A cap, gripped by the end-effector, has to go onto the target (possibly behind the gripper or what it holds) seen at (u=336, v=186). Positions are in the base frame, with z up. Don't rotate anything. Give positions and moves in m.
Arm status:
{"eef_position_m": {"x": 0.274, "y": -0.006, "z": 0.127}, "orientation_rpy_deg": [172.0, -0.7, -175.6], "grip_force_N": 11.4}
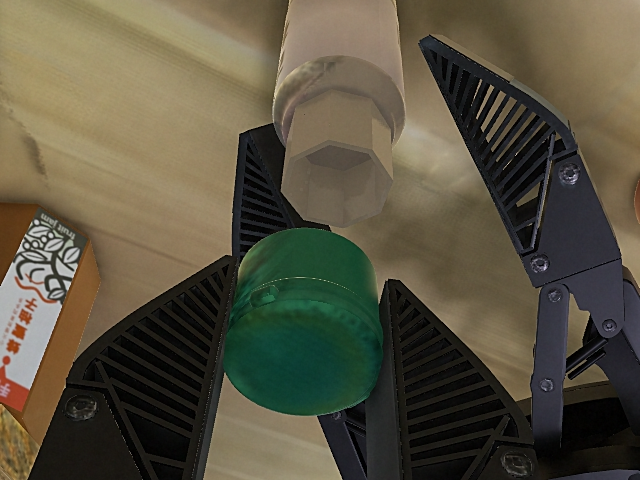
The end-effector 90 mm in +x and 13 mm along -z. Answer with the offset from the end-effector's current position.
{"x": 0.090, "y": 0.000, "z": -0.013}
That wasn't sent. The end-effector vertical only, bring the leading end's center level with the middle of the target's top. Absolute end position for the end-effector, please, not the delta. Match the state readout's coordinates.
{"x": 0.274, "y": -0.006, "z": 0.105}
